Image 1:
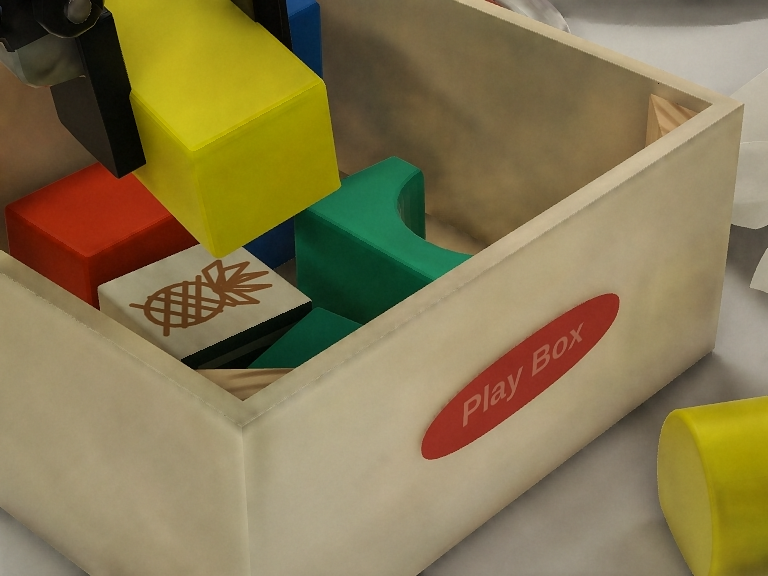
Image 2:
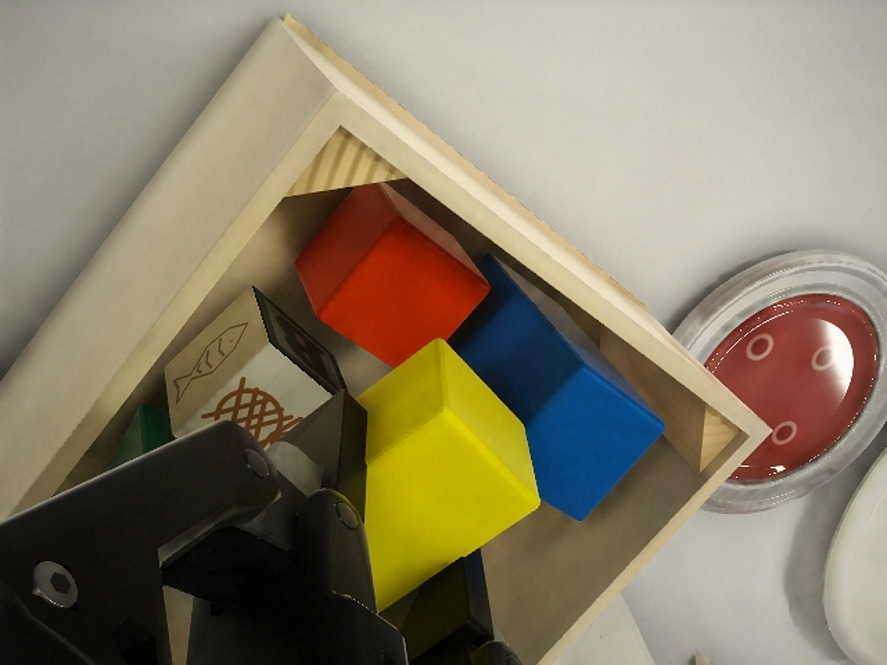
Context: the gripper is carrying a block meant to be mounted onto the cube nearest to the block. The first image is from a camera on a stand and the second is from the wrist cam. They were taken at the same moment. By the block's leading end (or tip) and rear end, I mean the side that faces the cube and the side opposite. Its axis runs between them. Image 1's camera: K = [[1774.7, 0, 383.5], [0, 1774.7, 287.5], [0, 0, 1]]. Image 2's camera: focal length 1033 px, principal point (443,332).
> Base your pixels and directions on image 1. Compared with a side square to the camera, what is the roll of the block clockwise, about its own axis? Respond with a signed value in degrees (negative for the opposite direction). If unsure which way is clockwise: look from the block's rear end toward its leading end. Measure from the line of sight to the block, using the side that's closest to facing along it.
-26
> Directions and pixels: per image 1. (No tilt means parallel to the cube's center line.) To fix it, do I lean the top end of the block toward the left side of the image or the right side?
Right side
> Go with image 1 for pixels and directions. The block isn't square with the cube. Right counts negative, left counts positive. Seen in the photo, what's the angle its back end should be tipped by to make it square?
-4°
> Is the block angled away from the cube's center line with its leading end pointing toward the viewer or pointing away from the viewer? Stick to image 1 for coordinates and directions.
Away
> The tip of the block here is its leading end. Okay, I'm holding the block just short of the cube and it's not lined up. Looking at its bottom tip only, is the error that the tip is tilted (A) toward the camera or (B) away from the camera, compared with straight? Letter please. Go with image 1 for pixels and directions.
B
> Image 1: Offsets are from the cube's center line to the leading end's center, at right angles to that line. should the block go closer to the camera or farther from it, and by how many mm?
closer to the camera, 18 mm
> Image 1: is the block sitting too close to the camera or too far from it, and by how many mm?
too far from the camera, 18 mm
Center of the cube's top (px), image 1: (203,291)
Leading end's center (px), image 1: (192,137)
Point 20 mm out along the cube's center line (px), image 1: (196,204)
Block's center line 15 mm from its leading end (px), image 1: (181,80)
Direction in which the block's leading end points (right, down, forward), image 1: [0.05, 0.65, 0.76]
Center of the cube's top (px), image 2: (268,427)
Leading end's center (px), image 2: (371,463)
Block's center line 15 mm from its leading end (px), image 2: (371,506)
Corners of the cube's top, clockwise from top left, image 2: (168,435), (270,341), (363,419), (266,506)
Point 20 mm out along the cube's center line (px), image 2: (283,478)
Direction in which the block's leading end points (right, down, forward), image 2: [-0.06, -0.45, 0.89]
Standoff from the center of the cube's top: 2.4 cm
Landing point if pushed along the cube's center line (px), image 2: (346,404)
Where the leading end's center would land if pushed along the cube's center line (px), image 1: (201,239)
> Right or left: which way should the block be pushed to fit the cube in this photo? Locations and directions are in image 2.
It should be pushed to the left.
